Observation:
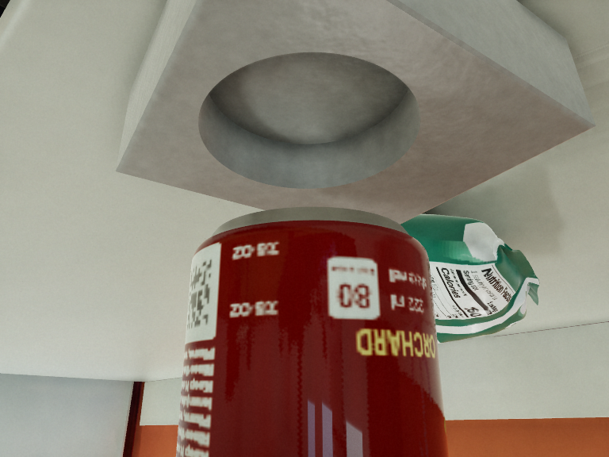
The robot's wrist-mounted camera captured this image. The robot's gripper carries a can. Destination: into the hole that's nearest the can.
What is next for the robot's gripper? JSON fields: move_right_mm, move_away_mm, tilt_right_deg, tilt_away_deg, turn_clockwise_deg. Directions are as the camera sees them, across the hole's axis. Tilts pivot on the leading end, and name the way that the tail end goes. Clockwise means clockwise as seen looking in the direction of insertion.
{"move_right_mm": 0.5, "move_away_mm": -4.1, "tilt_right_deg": 0, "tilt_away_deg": -5, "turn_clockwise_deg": 0}
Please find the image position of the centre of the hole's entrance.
(309, 135)
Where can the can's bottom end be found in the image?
(309, 240)
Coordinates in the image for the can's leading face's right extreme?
(407, 239)
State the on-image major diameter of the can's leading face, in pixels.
198
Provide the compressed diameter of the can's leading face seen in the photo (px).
61
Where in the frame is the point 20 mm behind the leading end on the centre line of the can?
(310, 320)
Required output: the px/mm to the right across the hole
3.7
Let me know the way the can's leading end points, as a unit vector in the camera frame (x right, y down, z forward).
[-0.01, -0.95, 0.32]
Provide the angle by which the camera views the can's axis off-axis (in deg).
73
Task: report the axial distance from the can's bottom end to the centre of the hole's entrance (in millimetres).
29.0
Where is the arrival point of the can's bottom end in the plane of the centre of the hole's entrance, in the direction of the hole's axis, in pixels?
(307, 144)
